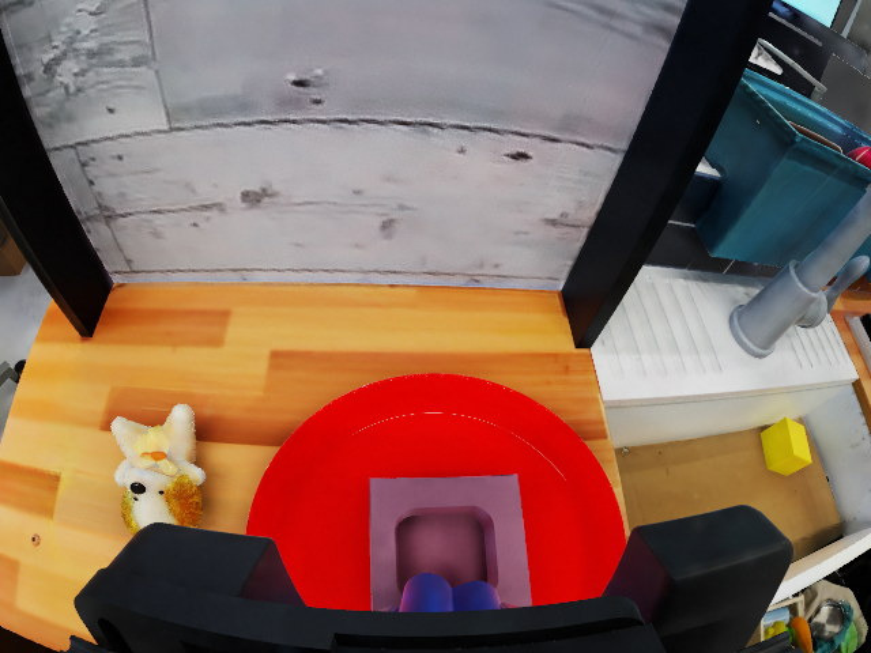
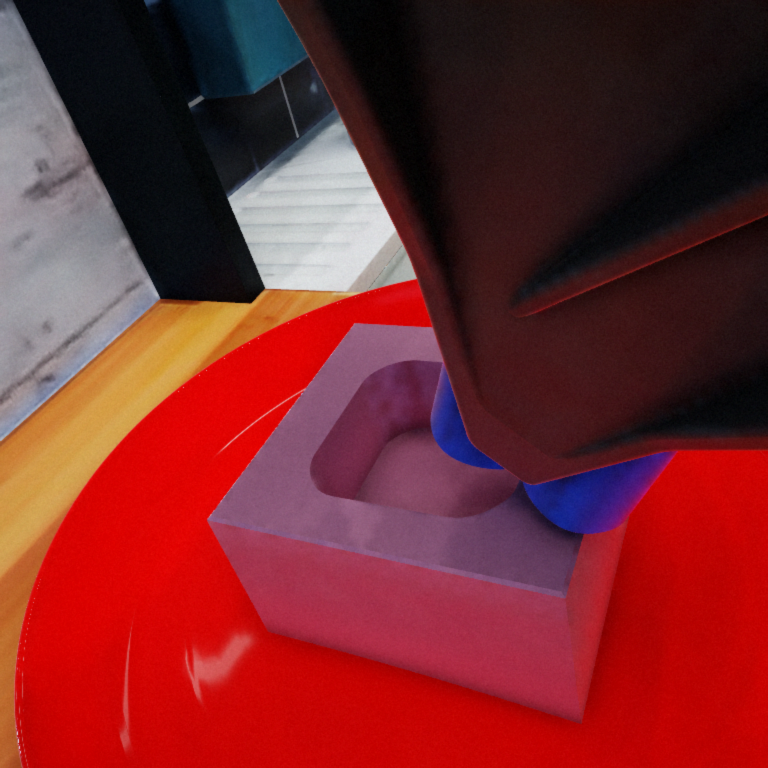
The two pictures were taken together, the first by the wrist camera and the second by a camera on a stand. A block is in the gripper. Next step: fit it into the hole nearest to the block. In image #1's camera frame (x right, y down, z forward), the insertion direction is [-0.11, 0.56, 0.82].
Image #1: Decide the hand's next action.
Tilt the block's back end 6.3° to the right and 22.6° toward the top of the picture, pivoting on its leading end. Turn it 12.9° anticlockwise, as seen from its back end. Move the block 26.0 mm toward the top of the picture. Then guide it straight in.
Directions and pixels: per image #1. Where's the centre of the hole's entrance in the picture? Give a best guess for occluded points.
(446, 554)
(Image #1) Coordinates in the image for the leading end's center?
(446, 617)
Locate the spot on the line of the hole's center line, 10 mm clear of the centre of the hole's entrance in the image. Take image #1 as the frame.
(450, 552)
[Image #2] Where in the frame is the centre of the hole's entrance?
(430, 428)
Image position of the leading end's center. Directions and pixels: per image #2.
(555, 418)
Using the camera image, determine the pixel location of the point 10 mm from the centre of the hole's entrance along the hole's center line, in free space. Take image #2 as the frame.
(420, 388)
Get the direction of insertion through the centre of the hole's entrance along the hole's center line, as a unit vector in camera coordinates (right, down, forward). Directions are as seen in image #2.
[0.22, 0.78, 0.59]
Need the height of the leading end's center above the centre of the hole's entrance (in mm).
8.9 mm
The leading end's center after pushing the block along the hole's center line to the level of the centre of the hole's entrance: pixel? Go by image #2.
(559, 456)
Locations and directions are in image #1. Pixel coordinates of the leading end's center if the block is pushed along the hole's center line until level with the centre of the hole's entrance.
(443, 616)
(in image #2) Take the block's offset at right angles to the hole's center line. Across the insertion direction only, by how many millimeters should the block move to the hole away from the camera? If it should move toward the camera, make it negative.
+13.4 mm
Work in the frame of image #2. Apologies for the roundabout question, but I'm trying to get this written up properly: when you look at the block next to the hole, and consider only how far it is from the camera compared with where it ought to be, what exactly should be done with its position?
Move it farther from the camera
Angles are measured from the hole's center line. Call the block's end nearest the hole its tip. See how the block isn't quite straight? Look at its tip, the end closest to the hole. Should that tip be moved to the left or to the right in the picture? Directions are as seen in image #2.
Right
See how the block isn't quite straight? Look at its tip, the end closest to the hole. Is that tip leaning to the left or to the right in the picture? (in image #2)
Left
